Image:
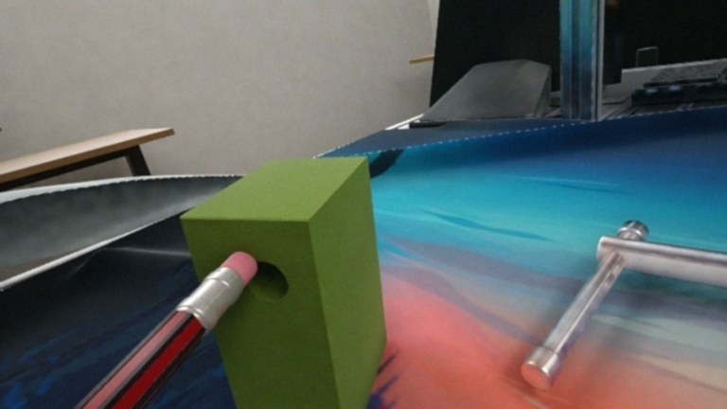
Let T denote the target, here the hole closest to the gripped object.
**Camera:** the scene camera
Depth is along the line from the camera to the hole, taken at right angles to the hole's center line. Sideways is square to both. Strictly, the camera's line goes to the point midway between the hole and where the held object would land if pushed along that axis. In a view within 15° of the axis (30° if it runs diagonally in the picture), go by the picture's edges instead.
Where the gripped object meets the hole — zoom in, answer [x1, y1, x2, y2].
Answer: [150, 180, 360, 390]
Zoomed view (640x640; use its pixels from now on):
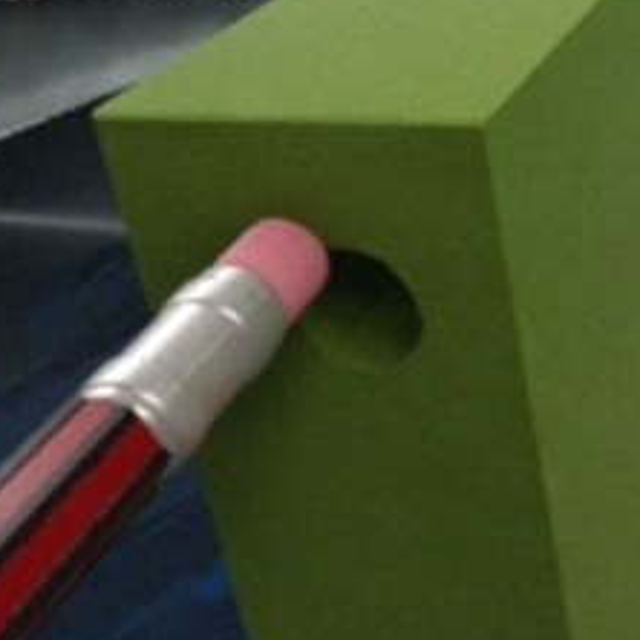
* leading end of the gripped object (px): [291, 253]
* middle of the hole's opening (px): [355, 311]
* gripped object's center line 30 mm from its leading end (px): [28, 538]
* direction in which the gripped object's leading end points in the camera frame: [0.26, -0.43, 0.86]
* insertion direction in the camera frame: [0.27, -0.39, 0.88]
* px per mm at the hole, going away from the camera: 9.3
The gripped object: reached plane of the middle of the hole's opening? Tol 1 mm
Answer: yes
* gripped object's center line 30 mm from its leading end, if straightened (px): [19, 518]
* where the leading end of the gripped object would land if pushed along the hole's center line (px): [297, 247]
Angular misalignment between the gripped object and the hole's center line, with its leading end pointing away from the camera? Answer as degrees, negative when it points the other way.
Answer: -2
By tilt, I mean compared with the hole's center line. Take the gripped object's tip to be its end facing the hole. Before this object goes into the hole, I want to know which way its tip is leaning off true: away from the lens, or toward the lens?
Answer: Toward the lens
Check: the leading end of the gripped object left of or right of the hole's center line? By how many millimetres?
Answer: left, 6.9 mm
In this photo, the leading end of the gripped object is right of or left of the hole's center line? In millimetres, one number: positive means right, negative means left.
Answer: -6.9
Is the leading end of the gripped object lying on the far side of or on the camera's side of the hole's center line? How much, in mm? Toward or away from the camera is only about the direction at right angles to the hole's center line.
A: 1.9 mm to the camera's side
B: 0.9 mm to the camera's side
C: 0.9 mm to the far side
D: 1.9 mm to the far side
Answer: B
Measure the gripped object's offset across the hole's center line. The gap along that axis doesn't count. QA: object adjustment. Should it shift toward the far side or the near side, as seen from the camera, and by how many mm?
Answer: Far side, 0.9 mm
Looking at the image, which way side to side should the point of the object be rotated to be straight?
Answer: Right
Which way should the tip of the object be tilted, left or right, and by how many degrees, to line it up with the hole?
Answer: Right, 2 degrees
